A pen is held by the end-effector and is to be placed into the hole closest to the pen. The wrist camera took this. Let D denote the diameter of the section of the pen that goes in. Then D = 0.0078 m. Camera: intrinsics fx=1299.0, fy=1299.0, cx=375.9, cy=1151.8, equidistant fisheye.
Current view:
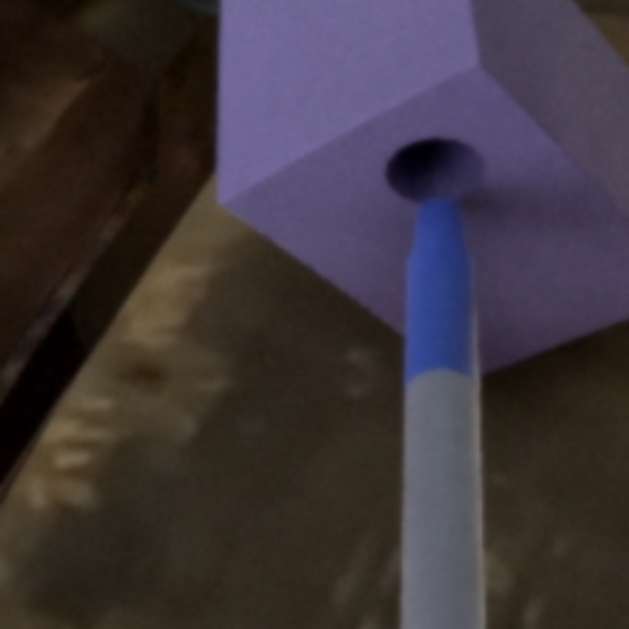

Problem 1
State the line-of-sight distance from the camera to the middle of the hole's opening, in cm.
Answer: 17.6 cm
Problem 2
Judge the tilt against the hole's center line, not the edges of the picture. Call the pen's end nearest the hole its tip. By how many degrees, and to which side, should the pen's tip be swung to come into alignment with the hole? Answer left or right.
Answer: 3 degrees, left
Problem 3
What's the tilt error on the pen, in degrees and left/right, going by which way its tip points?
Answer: 3° right
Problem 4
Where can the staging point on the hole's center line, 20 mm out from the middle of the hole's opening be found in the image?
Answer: (447, 283)
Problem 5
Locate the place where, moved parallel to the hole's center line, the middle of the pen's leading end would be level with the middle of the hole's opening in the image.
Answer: (438, 193)
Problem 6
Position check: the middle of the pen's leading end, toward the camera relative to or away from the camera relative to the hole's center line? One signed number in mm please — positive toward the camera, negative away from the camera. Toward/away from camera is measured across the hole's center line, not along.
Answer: -4.4
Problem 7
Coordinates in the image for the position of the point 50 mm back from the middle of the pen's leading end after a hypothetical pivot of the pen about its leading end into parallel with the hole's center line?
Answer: (471, 533)
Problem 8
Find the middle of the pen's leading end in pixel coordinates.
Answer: (440, 210)
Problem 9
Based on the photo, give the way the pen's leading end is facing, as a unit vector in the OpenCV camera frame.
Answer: [0.02, -0.97, 0.24]
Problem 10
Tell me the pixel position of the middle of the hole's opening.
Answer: (435, 171)
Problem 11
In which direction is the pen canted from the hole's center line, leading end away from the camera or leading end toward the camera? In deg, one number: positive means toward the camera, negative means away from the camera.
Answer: -12
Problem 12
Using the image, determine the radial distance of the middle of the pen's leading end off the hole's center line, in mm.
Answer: 4.4 mm
